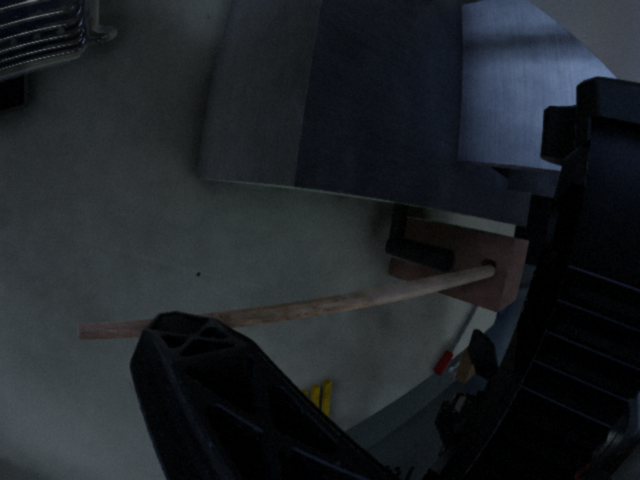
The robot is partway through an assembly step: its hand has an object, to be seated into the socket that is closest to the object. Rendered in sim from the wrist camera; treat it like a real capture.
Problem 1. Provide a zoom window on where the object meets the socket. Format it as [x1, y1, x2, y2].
[450, 190, 550, 290]
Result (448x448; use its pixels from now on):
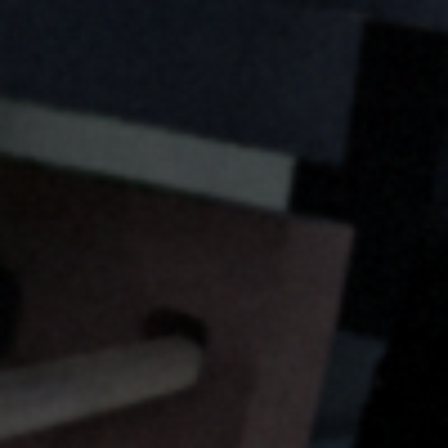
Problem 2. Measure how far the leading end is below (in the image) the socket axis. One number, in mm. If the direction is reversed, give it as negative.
+2.9
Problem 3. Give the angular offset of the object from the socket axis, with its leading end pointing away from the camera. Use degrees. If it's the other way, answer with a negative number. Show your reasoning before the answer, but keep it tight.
If it were straight, the object would be seen about 18° from end-on
It's seen about 24° from end-on
Its rear end leans 24 - 18 = 6° away from the camera, so its leading end points towards the camera
So: -6
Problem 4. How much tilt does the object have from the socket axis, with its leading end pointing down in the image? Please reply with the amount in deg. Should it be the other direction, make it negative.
0
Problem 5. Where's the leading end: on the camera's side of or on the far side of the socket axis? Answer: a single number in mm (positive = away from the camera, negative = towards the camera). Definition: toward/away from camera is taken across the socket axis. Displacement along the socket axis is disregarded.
-3.0
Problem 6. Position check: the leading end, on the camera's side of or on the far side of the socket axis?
Camera's side
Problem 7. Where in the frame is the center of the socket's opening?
(171, 346)
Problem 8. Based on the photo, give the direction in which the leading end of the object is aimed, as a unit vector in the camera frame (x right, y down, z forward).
[0.82, -0.01, 0.57]
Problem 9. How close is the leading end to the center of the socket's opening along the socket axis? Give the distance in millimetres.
Hard to tell at this size: probably 0 to 19 mm. A closer look would settle it.
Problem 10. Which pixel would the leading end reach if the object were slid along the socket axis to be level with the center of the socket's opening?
(189, 358)
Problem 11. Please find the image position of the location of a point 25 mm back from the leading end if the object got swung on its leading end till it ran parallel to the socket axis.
(133, 372)
